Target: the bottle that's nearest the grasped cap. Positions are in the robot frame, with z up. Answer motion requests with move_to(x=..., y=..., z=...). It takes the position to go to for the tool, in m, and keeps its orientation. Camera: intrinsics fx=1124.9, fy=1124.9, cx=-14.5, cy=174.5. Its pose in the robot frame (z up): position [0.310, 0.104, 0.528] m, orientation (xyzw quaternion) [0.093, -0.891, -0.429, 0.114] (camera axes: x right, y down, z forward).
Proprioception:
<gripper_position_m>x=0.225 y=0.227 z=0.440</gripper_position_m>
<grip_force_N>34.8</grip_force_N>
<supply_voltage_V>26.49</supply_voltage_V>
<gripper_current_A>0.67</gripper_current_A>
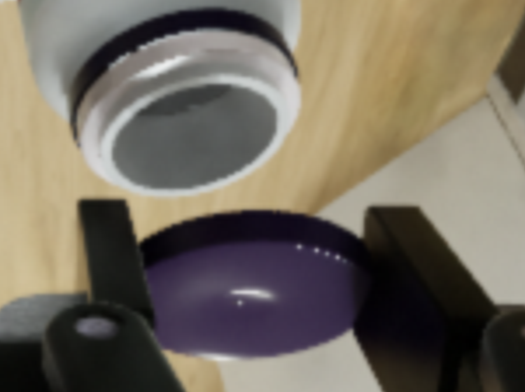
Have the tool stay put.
move_to(x=0.225, y=0.227, z=0.440)
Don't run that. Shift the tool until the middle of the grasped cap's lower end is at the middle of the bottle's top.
move_to(x=0.225, y=0.229, z=0.412)
